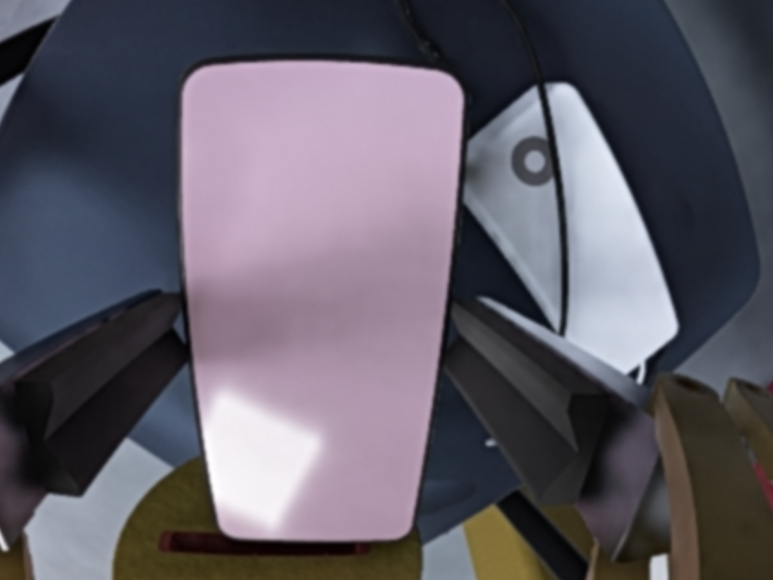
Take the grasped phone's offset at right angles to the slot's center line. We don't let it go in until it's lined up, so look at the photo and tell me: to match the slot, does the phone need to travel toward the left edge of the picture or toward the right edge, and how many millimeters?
Toward the left edge, 21.1 mm

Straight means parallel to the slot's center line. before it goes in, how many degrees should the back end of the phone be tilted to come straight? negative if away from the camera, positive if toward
+8°

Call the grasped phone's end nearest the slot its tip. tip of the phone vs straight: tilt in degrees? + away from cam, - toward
-8°

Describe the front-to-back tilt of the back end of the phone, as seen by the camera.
Leaning away from the camera

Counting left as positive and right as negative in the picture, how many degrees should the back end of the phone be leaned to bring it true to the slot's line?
5°

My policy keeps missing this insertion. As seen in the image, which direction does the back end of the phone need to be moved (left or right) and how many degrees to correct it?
Left, 5 degrees

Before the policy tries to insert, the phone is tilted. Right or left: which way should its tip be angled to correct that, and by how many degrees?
Right, 5 degrees
